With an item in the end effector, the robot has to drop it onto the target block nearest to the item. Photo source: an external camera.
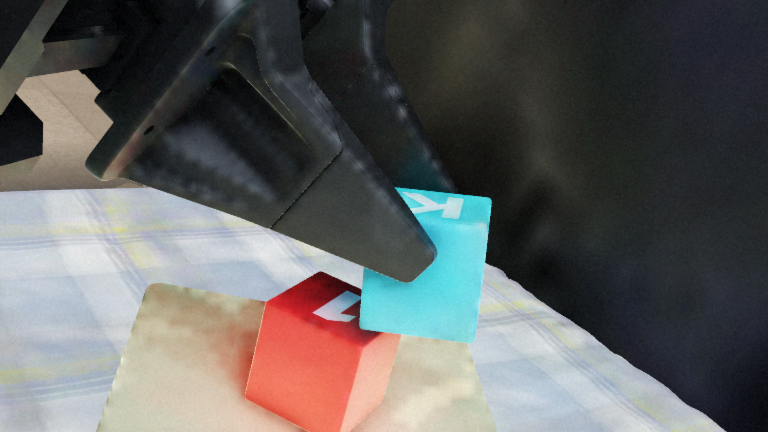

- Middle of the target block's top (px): [339, 305]
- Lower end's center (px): [422, 315]
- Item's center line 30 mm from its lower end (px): [432, 206]
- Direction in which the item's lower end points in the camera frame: [-0.07, 0.95, 0.29]
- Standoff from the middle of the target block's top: 4.0 mm
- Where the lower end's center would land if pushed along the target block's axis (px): [418, 328]

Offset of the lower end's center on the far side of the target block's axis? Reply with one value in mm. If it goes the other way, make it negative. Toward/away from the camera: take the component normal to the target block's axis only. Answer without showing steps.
-0.7

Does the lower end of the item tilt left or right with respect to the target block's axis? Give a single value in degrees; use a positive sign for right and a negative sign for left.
10

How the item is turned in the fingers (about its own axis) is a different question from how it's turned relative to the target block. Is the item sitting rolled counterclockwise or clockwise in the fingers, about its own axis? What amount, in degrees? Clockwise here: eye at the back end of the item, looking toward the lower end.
Counterclockwise, 10°

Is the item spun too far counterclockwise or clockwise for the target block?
Counterclockwise

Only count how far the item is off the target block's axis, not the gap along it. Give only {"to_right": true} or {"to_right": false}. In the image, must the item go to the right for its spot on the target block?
{"to_right": false}

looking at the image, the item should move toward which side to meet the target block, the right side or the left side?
the left side

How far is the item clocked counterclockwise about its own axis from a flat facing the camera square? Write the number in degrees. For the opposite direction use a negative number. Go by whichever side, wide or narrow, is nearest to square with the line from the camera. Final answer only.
-5

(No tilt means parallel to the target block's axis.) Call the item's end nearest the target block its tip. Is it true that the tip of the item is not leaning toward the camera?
No
